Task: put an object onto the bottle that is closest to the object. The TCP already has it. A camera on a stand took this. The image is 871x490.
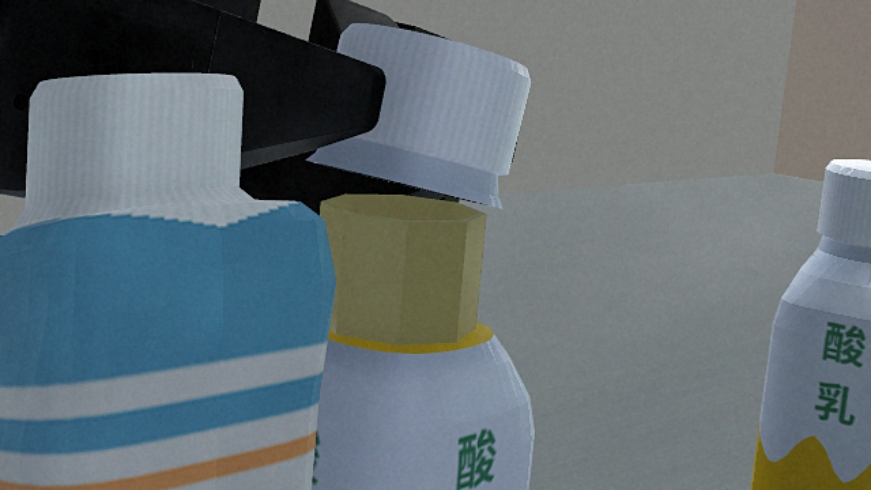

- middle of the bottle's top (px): (404, 207)
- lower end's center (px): (405, 185)
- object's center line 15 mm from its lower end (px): (424, 107)
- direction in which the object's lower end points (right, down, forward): [-0.24, 0.97, 0.03]
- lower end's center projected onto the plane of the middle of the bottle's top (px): (403, 207)
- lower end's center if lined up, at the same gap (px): (405, 184)

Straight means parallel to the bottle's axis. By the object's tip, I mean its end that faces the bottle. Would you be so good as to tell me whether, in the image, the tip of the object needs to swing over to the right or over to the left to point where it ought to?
It needs to swing 9.1° over to the right.

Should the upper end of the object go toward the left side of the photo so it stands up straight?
Yes

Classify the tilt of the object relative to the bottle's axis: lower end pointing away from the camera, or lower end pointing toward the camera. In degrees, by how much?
8.8° toward

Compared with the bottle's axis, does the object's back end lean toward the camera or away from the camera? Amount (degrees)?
8.8° away

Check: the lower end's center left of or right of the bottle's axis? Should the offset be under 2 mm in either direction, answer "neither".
neither

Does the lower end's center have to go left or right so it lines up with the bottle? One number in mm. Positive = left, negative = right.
-0.1
